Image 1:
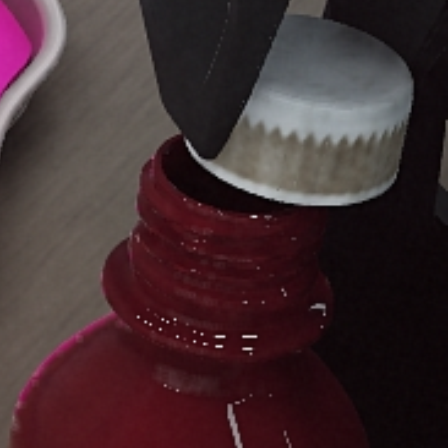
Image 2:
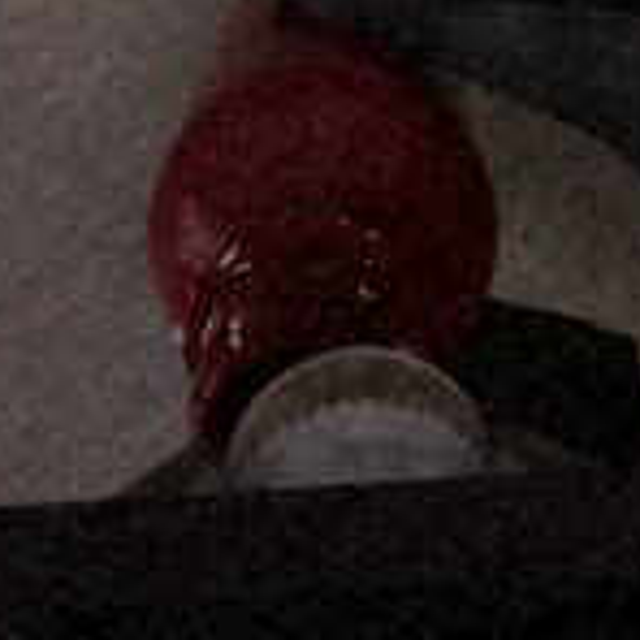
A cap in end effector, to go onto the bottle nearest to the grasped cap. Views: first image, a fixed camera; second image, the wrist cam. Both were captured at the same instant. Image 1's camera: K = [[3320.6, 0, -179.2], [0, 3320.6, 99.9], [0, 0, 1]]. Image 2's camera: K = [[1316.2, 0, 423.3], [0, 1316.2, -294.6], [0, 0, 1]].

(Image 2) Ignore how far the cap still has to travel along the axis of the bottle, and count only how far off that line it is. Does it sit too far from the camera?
Yes.

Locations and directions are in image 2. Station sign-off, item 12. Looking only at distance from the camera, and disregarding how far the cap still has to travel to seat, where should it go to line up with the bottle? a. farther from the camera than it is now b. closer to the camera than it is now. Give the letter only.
b

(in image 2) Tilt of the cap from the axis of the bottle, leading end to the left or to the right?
Left

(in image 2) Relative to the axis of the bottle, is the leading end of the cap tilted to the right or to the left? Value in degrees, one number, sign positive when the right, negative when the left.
-3

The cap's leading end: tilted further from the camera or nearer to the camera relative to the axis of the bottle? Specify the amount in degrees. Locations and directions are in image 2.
2° further

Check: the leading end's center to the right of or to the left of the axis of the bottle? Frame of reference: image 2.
Right

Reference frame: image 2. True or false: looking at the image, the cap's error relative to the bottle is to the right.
True
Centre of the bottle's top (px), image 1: [237, 170]
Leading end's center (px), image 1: [290, 152]
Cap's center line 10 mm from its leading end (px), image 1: [303, 90]
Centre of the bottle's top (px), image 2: [301, 437]
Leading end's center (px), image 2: [358, 476]
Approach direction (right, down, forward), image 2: [-0.02, -0.08, 1.00]
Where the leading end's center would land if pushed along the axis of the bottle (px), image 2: [359, 458]
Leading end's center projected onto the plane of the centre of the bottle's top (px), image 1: [287, 170]

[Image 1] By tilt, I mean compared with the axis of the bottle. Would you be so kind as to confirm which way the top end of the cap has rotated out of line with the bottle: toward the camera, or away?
Away

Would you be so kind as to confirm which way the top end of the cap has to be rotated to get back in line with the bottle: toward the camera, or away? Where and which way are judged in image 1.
Toward
